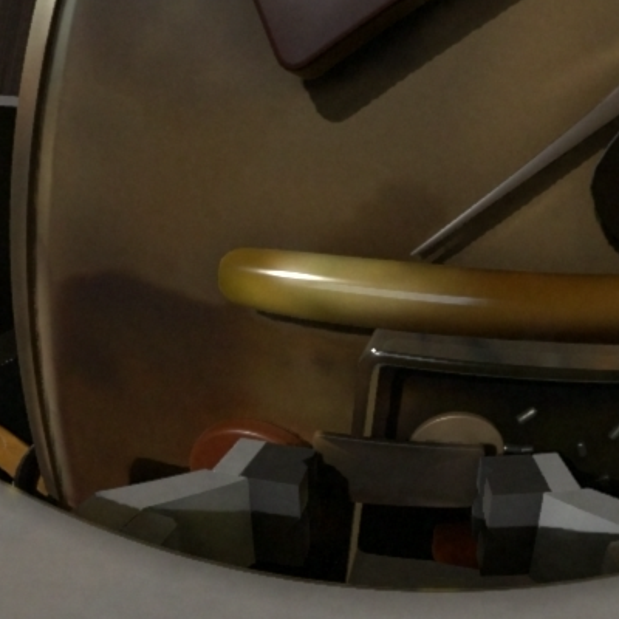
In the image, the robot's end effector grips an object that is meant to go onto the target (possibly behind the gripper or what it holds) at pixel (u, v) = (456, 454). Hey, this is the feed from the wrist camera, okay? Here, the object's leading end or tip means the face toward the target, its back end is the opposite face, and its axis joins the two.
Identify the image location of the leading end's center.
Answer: (398, 469)
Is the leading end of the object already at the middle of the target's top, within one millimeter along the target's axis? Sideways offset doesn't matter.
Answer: No
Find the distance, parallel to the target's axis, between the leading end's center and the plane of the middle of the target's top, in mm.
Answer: 10 mm
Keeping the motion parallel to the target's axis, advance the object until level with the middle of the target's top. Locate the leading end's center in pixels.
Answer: (401, 440)
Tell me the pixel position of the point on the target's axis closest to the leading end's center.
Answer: (458, 483)
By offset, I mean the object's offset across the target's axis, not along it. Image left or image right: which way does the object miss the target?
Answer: Image left
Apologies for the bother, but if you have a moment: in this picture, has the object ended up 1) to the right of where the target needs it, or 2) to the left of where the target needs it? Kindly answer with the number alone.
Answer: 2
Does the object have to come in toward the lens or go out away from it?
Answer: out
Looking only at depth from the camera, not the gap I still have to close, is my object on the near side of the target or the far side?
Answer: It's on the near side.
